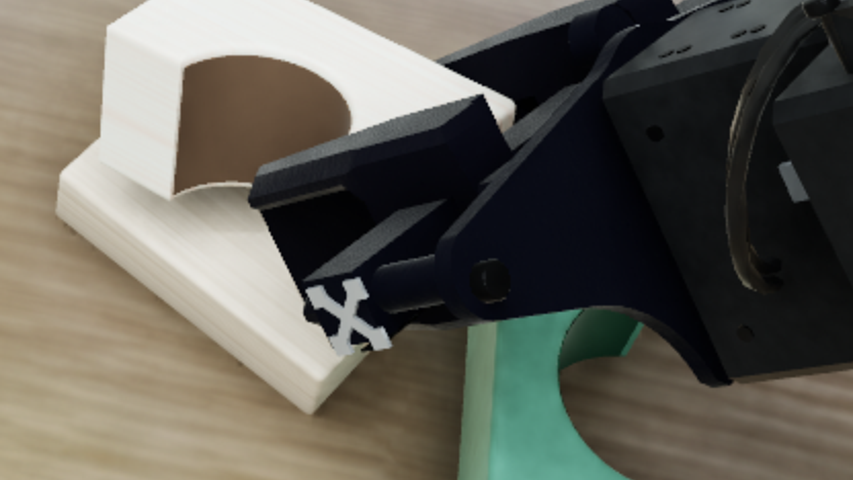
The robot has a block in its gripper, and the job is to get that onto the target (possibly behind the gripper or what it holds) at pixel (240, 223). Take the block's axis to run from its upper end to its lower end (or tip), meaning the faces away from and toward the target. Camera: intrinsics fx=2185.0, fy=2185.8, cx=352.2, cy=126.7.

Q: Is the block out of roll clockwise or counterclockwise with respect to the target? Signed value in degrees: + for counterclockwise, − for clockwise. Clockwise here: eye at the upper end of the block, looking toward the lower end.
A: 0

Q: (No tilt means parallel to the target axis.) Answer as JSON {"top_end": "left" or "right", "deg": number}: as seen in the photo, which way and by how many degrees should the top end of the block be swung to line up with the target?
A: {"top_end": "right", "deg": 6}

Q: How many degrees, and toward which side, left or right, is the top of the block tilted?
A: 6 degrees, left

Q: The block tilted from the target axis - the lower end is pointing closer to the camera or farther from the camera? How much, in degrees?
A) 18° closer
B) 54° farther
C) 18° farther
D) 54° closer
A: A

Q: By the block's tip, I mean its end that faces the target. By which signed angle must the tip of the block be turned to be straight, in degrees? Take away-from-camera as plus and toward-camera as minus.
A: +18°

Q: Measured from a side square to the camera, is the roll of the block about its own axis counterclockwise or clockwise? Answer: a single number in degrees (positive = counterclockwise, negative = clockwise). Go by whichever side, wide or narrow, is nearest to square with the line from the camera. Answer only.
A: -31

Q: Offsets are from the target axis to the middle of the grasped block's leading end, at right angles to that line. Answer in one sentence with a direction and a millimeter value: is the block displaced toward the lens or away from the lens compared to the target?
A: It is displaced 1.8 mm toward the lens.
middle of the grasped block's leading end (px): (294, 203)
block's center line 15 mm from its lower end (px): (303, 130)
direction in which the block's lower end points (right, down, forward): [-0.12, 0.80, 0.59]
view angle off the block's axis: 51°
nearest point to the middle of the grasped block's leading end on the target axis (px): (250, 182)
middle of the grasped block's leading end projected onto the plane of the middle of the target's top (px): (283, 243)
